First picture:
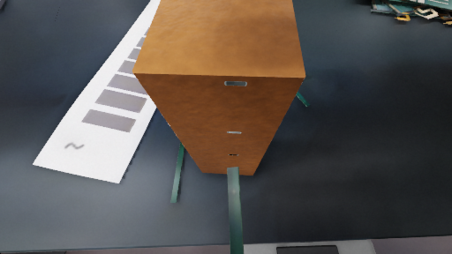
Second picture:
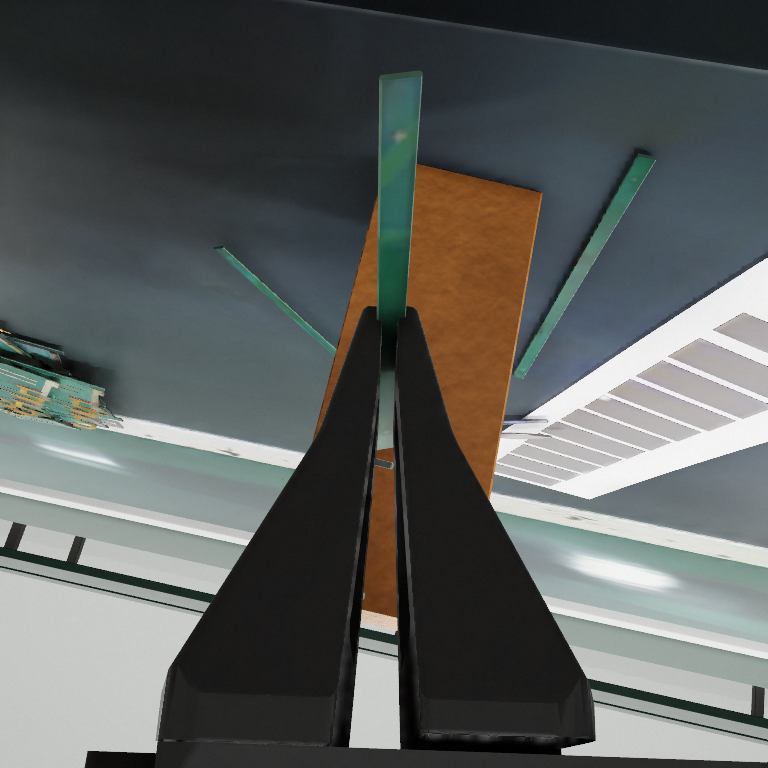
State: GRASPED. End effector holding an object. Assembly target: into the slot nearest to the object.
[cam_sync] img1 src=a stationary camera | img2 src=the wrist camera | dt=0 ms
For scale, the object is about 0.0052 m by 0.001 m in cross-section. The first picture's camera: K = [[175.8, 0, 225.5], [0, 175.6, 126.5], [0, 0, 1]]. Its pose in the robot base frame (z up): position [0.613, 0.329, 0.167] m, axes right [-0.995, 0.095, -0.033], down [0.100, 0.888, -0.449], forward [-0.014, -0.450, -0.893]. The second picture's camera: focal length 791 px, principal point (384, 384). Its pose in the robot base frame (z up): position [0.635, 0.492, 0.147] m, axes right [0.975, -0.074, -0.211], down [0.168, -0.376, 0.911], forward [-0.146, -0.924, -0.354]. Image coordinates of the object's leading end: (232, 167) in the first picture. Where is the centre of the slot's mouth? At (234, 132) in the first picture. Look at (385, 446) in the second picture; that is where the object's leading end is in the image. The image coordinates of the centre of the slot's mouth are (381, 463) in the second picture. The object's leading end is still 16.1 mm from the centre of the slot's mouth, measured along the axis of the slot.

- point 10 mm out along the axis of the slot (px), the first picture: (233, 153)
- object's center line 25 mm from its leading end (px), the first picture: (236, 236)
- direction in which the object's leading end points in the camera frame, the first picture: [-0.04, -0.94, 0.34]
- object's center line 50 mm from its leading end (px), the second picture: (390, 337)
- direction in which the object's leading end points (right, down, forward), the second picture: [-0.01, 0.47, 0.88]
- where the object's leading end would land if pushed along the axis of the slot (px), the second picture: (380, 463)
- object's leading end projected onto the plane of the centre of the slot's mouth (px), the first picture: (234, 132)
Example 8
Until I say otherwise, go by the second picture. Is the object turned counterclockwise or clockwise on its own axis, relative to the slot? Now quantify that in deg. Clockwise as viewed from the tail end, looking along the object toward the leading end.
counterclockwise, 23°
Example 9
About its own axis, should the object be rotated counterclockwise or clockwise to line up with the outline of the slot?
clockwise
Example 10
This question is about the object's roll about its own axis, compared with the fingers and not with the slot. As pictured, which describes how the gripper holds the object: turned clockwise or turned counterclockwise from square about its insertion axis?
It's held turned counterclockwise from square.
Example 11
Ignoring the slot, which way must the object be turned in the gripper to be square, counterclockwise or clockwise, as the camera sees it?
It must be turned clockwise in the gripper.
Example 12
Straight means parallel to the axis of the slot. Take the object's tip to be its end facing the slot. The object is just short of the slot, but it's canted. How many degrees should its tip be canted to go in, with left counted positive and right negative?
+6°
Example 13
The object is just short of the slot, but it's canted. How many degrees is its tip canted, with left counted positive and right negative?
-6°
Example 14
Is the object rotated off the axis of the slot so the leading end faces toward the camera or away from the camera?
toward
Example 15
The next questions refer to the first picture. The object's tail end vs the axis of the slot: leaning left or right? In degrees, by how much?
right, 5°
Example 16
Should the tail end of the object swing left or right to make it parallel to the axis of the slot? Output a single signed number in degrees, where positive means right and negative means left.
-5
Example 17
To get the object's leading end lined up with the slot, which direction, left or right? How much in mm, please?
left, 0.1 mm
